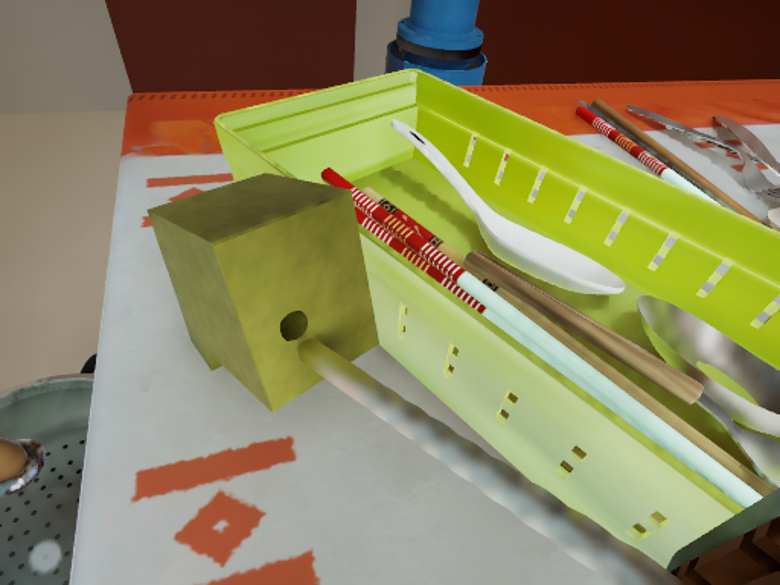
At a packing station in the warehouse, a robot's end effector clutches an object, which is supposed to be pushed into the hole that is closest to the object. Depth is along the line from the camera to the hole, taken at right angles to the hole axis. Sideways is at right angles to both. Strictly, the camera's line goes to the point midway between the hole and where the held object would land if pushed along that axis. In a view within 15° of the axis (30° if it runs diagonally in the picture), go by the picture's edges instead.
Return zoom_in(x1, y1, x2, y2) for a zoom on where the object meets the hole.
zoom_in(250, 280, 410, 440)
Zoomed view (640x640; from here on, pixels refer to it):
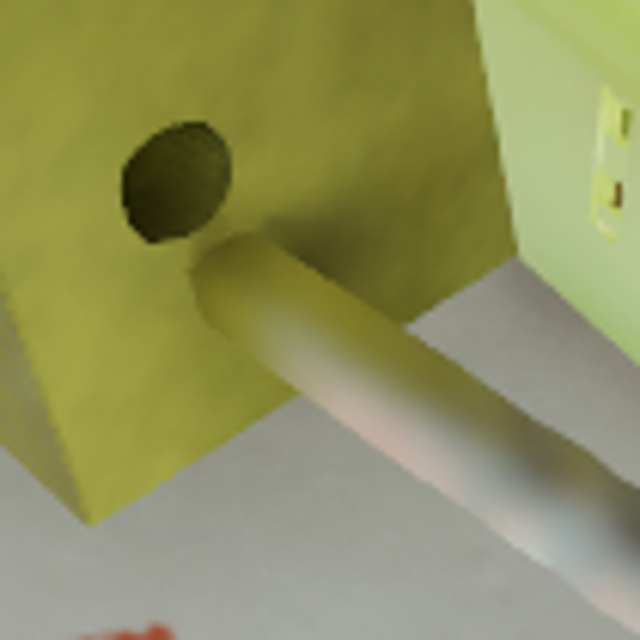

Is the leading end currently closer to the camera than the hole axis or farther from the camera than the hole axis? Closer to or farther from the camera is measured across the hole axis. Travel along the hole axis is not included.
Farther

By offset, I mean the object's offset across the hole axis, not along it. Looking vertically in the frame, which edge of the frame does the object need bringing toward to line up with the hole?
The top edge
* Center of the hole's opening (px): (176, 182)
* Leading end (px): (224, 273)
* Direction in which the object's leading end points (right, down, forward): [-0.67, -0.29, 0.69]
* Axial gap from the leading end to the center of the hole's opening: 1.4 mm
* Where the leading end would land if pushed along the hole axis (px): (212, 265)
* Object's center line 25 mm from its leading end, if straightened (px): (492, 456)
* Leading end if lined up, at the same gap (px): (188, 190)
